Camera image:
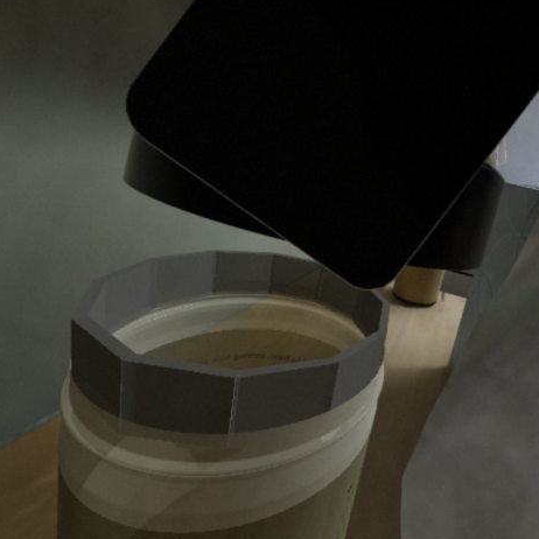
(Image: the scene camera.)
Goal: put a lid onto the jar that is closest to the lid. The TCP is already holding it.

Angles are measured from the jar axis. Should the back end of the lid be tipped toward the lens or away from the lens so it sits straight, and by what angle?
Toward the lens, 5°
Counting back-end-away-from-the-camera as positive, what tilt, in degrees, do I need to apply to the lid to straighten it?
-5 degrees
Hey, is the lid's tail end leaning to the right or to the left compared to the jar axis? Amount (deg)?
Right, 5°
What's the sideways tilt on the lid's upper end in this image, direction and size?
Right, 5°
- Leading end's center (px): (329, 219)
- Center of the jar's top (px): (261, 293)
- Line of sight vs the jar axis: 65°
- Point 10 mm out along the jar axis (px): (269, 236)
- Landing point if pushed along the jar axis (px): (315, 304)
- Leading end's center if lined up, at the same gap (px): (273, 207)
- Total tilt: 7°
